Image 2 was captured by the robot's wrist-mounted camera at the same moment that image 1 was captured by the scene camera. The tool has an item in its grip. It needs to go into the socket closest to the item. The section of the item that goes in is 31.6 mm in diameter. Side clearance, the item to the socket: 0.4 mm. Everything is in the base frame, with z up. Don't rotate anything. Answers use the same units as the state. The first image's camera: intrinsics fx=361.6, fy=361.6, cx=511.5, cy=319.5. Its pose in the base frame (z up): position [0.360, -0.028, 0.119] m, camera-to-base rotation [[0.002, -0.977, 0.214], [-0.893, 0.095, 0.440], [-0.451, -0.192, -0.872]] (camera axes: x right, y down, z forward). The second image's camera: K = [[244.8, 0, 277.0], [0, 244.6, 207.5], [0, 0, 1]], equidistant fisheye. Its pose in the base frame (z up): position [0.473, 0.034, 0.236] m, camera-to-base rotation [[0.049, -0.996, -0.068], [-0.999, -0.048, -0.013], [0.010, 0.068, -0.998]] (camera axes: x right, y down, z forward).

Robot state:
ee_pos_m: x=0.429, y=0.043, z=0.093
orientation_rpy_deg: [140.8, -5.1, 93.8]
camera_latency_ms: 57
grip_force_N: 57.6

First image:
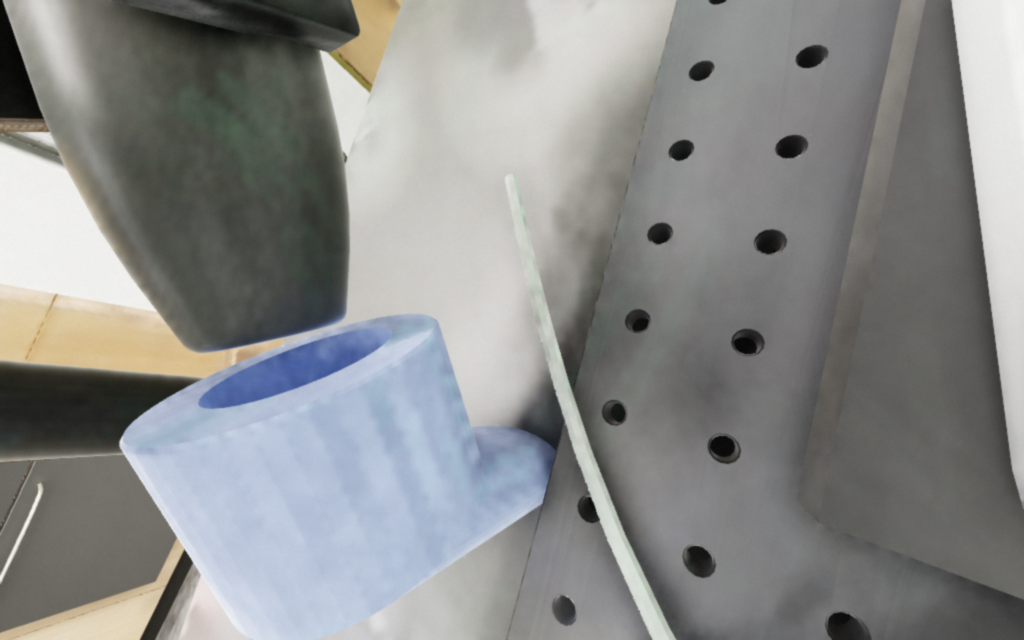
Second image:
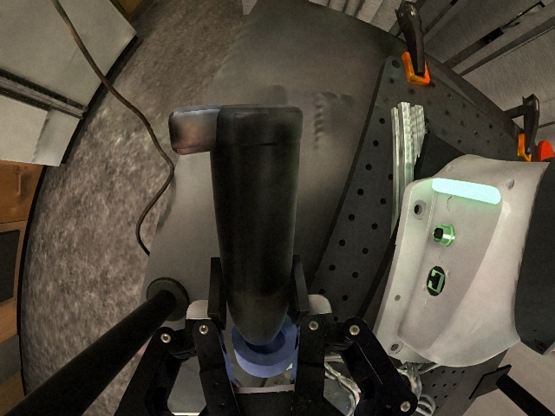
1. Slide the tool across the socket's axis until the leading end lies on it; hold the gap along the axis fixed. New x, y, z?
x=0.429, y=0.039, z=0.092
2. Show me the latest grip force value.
57.6 N
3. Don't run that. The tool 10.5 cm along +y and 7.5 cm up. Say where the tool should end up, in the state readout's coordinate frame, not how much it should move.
x=0.429, y=0.148, z=0.168
